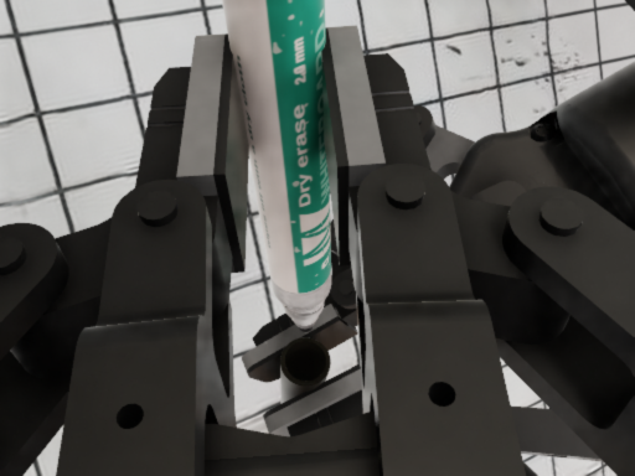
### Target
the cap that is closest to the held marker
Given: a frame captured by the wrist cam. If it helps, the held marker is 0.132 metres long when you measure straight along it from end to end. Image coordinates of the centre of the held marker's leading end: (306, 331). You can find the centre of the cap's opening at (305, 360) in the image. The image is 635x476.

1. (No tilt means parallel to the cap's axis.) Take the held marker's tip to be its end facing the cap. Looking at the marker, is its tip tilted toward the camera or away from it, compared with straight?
toward
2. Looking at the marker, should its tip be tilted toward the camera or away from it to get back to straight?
away
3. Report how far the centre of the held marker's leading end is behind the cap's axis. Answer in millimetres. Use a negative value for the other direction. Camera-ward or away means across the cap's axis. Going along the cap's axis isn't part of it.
4.2
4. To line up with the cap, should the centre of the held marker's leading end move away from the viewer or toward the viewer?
toward
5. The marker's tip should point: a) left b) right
a
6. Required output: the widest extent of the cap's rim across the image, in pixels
41
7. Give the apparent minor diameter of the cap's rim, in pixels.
39
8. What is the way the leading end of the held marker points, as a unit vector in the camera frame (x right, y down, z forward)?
[0.03, 0.56, 0.83]
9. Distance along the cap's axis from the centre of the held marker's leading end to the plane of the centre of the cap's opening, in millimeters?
13.7 mm
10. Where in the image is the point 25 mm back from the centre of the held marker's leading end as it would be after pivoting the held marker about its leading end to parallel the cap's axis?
(311, 294)
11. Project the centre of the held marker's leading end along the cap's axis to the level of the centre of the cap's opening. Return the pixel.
(304, 347)
